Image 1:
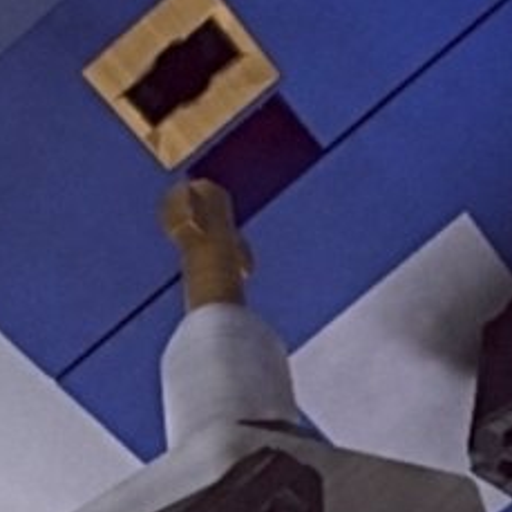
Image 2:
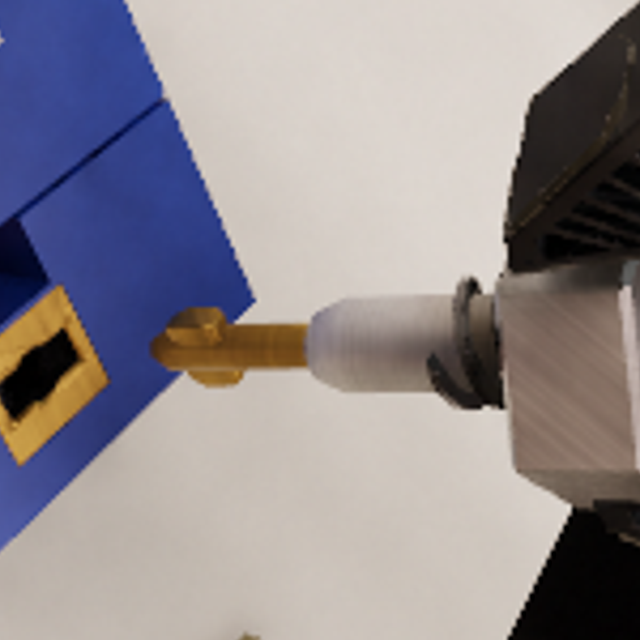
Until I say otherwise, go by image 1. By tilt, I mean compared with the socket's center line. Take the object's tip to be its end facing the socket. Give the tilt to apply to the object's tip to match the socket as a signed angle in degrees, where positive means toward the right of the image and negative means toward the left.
-14°
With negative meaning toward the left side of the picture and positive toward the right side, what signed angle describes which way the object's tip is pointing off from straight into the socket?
+14°
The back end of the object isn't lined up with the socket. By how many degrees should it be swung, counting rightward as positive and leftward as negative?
+14°
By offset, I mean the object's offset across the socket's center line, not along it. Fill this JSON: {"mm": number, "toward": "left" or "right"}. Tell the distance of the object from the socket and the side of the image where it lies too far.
{"mm": 3.7, "toward": "left"}
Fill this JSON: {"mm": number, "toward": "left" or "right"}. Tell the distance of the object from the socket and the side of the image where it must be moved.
{"mm": 3.7, "toward": "right"}
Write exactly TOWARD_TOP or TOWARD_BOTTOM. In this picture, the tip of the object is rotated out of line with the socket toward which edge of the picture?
TOWARD_TOP
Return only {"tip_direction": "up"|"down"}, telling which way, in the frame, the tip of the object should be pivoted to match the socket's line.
{"tip_direction": "down"}
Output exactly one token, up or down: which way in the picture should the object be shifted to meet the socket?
up
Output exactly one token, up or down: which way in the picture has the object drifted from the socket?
down
